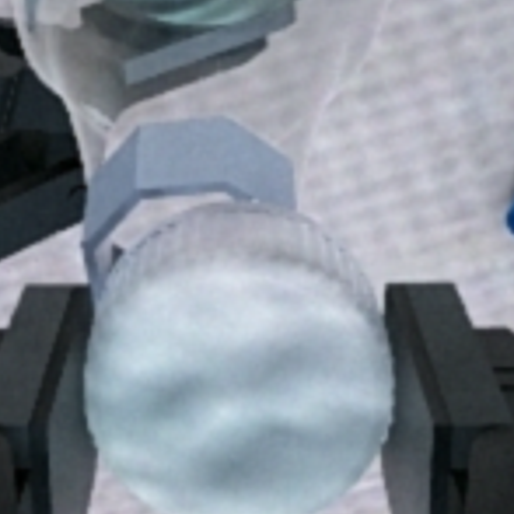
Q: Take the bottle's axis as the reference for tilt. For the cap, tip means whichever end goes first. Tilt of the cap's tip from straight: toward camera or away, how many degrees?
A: Away, 17°

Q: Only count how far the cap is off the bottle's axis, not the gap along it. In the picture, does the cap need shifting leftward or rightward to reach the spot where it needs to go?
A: It needs shifting leftward.

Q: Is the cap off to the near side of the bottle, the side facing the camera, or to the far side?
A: far

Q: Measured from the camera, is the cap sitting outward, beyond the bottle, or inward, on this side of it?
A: Outward

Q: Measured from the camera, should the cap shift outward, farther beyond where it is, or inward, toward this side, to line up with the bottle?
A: Inward
